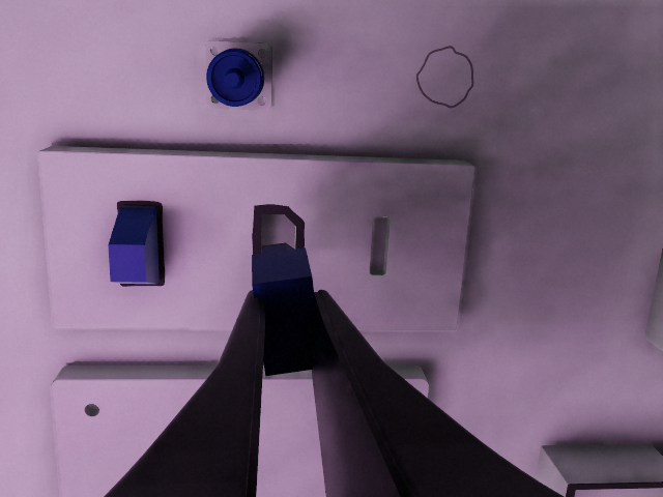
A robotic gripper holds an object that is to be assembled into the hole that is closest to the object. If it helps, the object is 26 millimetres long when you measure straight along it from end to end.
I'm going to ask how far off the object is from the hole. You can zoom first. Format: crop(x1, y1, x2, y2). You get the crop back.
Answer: crop(210, 170, 370, 330)
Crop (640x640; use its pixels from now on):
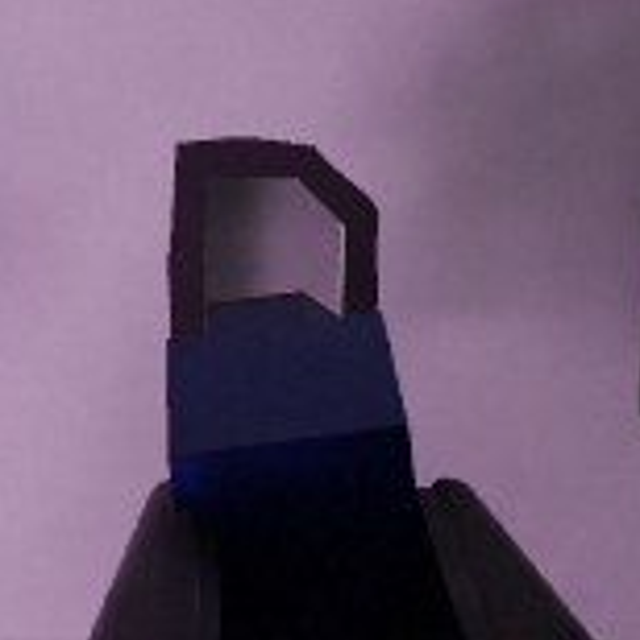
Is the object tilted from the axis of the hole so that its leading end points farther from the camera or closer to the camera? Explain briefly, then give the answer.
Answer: Leading end at (288, 422)
20 mm back along its center line: (305, 571)
If it were straight, that would be at (295, 547)
The difference has a component of 25.4 px farther from the camera
At about 17.61 px/mm, that's 25.4 / 17.61 = 1.4 mm
Its back end leans asin(1.4 / 20) = 4° that way, so its leading end points closer to the camera
Final answer: closer
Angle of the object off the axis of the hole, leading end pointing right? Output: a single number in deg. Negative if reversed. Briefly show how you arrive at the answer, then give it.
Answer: Leading end at (288, 422)
20 mm back along its center line: (305, 571)
If it were straight, that would be at (295, 547)
The difference has a component of 9.7 px right
At about 19.14 px/mm, that's 9.7 / 19.14 = 0.5 mm
Its back end leans asin(0.5 / 20) = 1° that way, so its leading end points left
Final answer: -1
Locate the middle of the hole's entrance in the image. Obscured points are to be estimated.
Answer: (273, 304)
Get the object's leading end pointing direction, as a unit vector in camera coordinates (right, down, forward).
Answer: [-0.12, -0.35, 0.93]
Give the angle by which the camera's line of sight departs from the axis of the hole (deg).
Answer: 17°
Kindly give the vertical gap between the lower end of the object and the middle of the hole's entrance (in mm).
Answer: 24.7 mm
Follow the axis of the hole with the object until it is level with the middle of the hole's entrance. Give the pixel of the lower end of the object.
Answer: (281, 305)
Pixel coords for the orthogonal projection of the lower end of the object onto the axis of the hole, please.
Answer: (279, 421)
